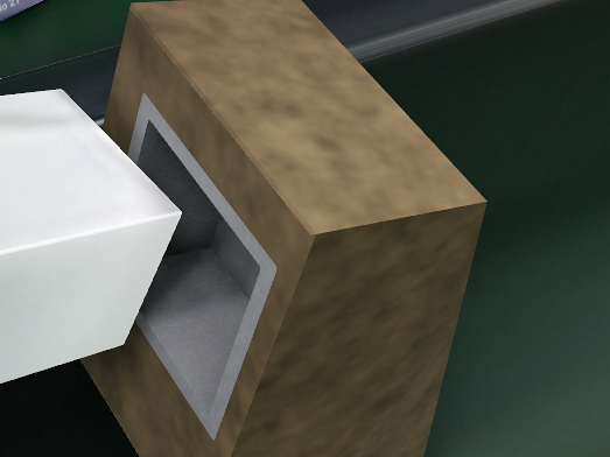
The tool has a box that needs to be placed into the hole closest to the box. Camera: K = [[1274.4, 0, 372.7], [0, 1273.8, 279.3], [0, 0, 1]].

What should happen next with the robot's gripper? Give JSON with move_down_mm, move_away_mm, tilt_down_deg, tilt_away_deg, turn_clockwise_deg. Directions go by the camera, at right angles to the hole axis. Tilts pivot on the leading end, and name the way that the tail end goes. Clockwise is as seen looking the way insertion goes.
{"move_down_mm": 15.6, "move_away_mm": -24.3, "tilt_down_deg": -3, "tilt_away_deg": 13, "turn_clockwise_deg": -1}
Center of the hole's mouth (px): (178, 267)
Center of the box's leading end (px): (92, 218)
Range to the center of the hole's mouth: 31.0 cm
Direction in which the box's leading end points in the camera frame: [0.61, -0.20, 0.76]
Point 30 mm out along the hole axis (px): (63, 289)
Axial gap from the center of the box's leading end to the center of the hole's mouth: 8.2 mm
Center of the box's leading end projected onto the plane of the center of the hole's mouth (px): (121, 213)
